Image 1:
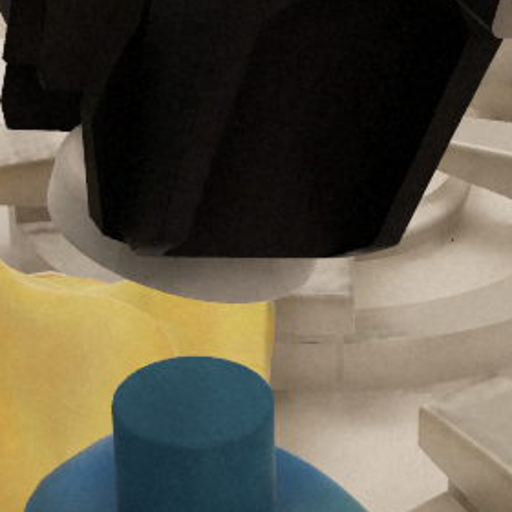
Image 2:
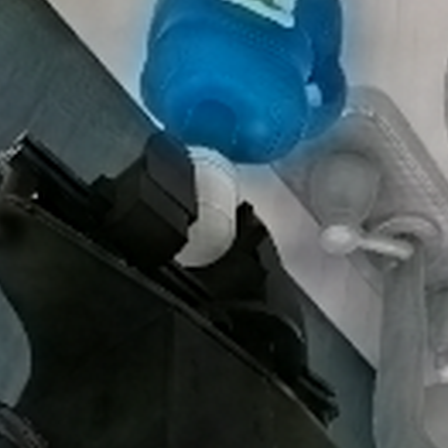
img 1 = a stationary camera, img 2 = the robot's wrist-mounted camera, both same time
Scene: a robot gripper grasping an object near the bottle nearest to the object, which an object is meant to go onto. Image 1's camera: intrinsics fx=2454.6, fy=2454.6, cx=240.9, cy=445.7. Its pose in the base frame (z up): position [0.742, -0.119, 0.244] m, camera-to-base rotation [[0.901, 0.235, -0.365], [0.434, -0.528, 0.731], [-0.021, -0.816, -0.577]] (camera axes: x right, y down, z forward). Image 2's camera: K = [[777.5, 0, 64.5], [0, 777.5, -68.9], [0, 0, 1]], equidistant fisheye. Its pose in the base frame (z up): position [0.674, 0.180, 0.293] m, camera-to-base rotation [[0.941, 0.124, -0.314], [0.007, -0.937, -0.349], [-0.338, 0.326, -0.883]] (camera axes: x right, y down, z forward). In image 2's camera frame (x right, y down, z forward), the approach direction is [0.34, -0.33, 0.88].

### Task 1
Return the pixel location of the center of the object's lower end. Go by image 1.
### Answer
(180, 233)

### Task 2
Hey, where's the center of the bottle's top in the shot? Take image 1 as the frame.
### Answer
(193, 398)

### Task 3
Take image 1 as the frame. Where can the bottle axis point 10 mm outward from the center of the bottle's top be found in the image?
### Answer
(189, 308)

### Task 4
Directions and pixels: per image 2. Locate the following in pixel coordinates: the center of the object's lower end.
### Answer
(191, 187)

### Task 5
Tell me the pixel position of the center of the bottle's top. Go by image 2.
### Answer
(205, 145)

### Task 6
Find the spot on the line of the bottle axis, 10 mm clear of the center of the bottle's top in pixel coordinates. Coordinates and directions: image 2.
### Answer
(198, 166)

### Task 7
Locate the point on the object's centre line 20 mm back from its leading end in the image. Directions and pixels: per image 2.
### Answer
(194, 226)

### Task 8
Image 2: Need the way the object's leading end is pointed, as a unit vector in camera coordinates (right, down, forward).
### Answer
[0.11, -0.18, 0.98]

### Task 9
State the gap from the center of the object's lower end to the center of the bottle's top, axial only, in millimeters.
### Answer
18.4 mm

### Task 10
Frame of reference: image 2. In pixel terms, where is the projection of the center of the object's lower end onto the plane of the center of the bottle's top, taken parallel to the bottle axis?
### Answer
(204, 148)

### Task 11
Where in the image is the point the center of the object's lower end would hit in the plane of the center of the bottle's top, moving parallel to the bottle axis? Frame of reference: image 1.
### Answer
(187, 402)

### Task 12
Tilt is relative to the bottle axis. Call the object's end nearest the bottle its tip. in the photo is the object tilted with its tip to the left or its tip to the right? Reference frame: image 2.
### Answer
left

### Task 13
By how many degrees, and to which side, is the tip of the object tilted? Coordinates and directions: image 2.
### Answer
11° to the left

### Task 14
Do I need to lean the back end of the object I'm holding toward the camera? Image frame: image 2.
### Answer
No.

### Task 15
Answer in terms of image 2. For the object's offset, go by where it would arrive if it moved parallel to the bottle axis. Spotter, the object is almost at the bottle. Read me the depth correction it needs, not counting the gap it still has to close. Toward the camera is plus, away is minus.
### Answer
+0.9 mm

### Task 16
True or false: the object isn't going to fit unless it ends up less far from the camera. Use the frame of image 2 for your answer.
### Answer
True

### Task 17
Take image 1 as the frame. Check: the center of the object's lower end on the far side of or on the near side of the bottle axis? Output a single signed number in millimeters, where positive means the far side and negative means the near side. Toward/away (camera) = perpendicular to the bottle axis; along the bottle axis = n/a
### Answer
-0.7

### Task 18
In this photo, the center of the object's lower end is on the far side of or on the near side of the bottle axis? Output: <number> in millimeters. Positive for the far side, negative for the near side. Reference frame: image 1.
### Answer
-0.7
